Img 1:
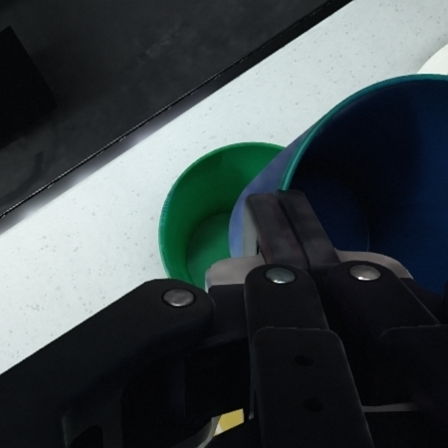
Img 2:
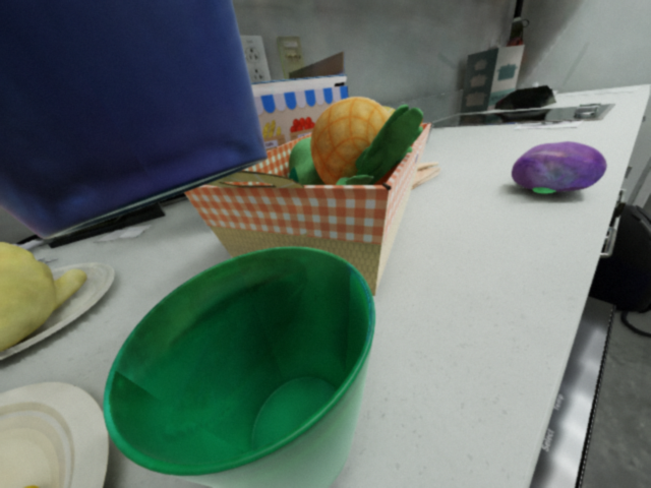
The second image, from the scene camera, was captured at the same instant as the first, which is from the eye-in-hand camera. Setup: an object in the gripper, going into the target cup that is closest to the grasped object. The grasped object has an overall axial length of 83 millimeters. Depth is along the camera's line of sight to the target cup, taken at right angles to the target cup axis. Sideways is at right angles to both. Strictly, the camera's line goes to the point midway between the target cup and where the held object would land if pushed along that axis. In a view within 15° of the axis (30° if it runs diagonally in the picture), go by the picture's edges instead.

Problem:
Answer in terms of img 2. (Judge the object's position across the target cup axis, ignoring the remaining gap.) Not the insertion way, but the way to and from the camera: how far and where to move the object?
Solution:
9.1 mm closer to the camera
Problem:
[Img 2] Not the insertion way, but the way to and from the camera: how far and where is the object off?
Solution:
9.1 mm too far from the camera
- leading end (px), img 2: (176,193)
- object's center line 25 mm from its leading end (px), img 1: (331,237)
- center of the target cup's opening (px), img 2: (251,310)
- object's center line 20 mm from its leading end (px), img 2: (127,110)
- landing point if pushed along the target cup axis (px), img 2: (228,302)
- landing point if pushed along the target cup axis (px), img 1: (279,251)
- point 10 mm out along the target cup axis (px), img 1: (260,232)
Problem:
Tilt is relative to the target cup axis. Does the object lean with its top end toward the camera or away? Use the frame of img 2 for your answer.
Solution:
away
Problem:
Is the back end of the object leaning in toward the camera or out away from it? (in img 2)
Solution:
away
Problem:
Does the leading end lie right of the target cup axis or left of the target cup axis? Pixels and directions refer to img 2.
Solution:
left
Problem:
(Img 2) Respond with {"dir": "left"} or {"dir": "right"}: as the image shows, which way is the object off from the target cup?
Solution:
{"dir": "left"}
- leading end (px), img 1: (299,236)
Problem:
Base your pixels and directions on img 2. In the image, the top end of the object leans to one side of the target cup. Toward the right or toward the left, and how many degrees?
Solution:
Toward the left, 5°
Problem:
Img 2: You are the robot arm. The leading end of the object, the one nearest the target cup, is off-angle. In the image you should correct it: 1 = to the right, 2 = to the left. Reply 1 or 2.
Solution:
2
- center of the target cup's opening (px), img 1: (256,236)
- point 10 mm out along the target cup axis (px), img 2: (241,287)
